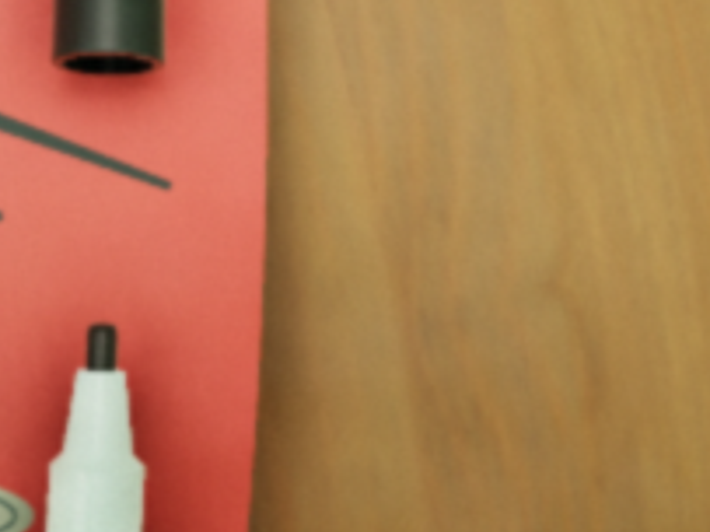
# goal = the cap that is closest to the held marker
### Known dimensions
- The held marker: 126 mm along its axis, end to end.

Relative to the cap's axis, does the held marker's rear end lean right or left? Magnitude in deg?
1 deg right

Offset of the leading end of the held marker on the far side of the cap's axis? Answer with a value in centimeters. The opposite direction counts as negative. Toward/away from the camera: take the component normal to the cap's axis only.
-0.23

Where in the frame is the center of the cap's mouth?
(108, 65)

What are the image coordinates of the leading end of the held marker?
(102, 323)

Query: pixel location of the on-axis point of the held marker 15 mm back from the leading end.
(98, 442)

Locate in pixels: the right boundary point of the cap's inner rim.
(154, 66)

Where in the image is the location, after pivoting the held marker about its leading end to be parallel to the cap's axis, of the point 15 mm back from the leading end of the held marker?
(95, 441)

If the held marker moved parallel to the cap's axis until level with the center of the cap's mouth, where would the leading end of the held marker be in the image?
(111, 61)
